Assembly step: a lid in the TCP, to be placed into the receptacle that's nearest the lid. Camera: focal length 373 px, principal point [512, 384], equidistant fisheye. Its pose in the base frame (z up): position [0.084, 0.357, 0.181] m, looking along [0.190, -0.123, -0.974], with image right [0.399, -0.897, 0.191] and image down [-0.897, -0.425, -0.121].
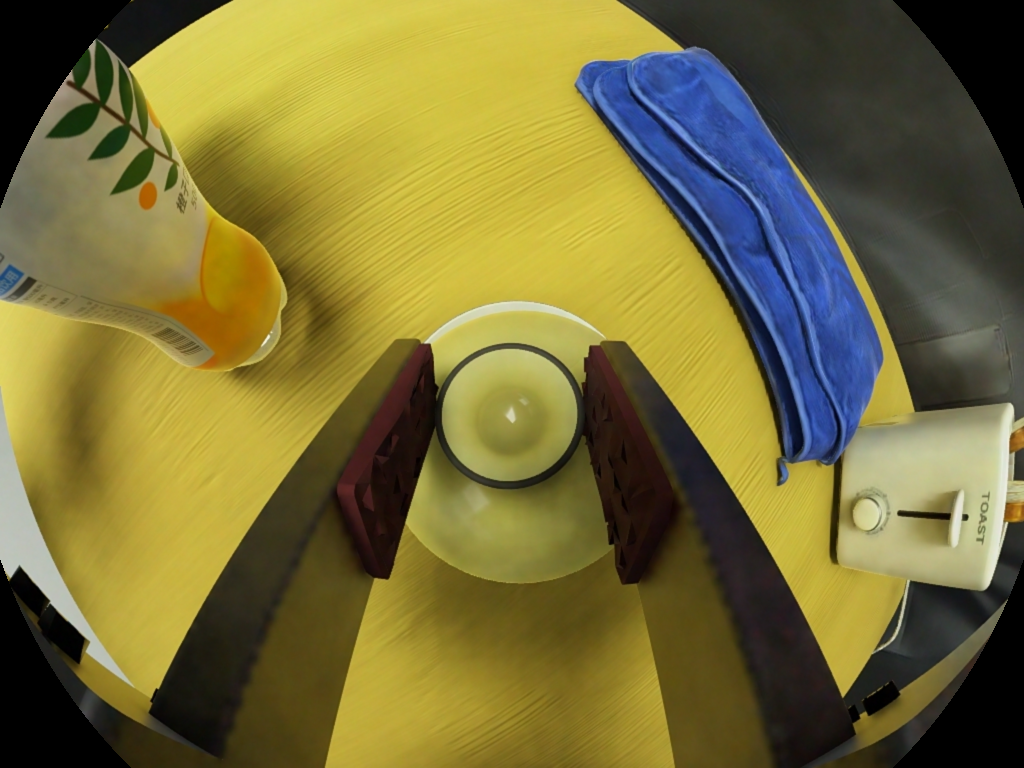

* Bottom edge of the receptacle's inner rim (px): [526, 555]
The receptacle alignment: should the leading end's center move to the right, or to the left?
Right
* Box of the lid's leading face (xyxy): [384, 313, 657, 581]
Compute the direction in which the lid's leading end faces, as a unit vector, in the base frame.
[-0.06, -0.31, -0.95]
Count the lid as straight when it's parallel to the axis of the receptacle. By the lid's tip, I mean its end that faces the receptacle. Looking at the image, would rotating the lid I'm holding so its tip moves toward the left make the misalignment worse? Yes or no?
No
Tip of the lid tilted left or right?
Right
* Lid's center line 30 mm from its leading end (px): [509, 413]
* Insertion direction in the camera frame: [-0.19, 0.12, 0.97]
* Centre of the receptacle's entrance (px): [527, 430]
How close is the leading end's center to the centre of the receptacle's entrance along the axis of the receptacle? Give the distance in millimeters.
Can't tell exactly when looking along the axis: about 23 to 37 mm. A look from the side would help.
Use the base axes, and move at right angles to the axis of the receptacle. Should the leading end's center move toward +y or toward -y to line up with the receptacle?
-y
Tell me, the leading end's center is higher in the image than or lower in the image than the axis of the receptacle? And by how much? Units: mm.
Lower, 2.5 mm
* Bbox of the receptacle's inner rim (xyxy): [395, 305, 640, 555]
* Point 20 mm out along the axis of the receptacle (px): [543, 430]
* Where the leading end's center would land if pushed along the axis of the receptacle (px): [502, 437]
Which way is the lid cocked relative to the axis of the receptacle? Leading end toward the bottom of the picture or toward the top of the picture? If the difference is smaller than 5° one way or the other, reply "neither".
Down
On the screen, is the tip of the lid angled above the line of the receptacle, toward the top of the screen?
No
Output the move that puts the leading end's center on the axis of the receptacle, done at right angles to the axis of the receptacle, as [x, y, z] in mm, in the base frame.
[5.7, -6.5, 0.0]
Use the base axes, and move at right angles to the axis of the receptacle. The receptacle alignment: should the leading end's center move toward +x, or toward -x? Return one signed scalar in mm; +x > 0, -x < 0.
5.7
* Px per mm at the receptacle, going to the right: 2.9
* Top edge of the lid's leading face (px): [519, 312]
